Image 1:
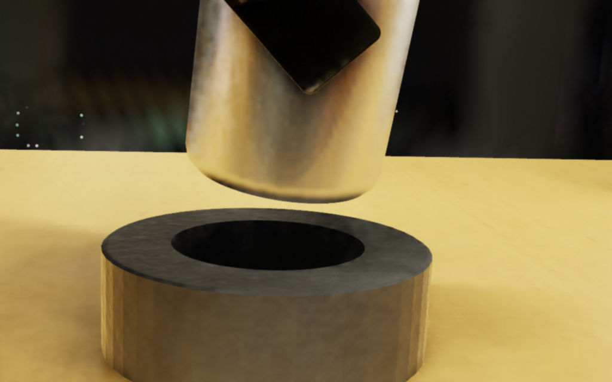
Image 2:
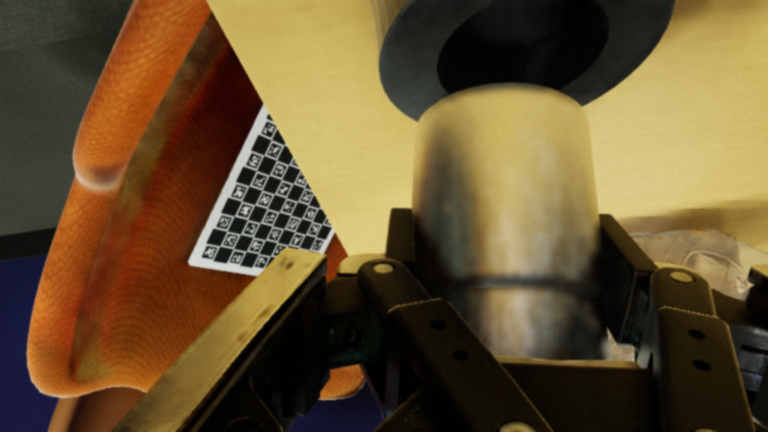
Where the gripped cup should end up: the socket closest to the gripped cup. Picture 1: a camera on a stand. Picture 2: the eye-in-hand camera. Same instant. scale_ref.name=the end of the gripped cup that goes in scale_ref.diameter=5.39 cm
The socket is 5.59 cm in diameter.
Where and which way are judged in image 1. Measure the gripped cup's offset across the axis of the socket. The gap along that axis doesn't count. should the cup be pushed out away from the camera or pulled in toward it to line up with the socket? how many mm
pushed out away from the camera, 11 mm

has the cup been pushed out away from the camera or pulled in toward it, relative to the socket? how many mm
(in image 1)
pulled in toward the camera, 11 mm

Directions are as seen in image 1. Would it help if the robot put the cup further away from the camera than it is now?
Yes

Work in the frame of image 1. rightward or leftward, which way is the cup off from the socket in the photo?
rightward

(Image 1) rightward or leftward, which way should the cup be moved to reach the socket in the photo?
leftward

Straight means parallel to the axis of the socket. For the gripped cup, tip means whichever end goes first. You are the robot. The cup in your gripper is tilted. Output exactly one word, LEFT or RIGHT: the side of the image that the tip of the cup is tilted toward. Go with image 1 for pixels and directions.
LEFT

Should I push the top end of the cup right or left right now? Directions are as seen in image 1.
Left

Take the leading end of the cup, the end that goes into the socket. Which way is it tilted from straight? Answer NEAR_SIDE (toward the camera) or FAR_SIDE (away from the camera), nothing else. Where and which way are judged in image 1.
FAR_SIDE
